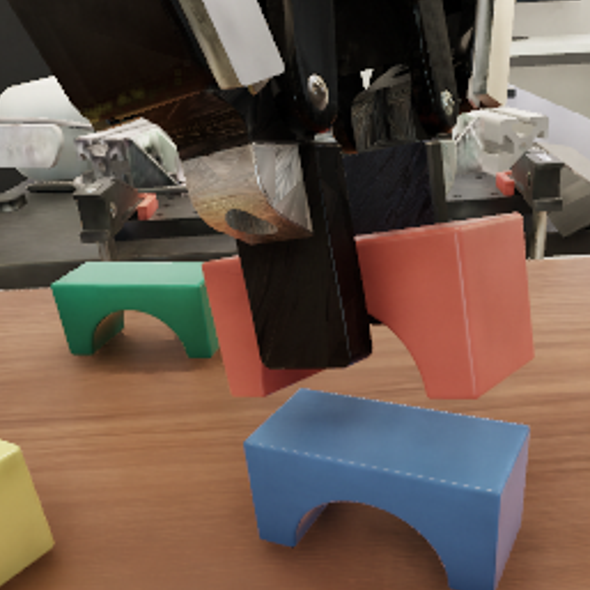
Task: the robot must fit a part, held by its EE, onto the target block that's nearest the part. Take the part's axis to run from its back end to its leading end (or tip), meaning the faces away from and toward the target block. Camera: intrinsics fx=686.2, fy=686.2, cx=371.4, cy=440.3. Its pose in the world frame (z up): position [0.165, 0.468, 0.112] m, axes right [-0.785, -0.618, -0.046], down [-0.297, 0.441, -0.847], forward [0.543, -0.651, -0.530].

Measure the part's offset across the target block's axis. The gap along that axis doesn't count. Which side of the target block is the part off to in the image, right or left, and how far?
Left, 1.4 mm
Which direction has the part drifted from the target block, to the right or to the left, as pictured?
It has drifted to the left.
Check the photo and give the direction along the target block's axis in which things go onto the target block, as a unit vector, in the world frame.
[0.00, 0.00, -1.00]
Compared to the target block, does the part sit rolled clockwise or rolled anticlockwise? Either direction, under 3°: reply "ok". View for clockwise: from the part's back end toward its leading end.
Clockwise
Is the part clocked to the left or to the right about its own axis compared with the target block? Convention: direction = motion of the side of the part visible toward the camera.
Left
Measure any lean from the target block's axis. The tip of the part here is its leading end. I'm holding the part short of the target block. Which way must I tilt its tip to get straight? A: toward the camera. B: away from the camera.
B
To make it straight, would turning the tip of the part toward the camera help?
No
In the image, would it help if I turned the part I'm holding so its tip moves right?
No
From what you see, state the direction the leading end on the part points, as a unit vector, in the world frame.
[-0.23, 0.12, -0.96]
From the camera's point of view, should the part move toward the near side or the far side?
Toward the far side.
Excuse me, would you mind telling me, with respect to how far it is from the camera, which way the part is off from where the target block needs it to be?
Too near the camera
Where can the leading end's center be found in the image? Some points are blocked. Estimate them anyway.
(377, 379)
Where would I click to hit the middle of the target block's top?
(386, 432)
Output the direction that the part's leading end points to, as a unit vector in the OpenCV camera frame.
[0.15, 0.94, 0.31]
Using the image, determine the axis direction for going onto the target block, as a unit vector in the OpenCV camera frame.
[0.05, 0.85, 0.53]
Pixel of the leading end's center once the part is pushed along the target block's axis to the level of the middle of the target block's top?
(380, 439)
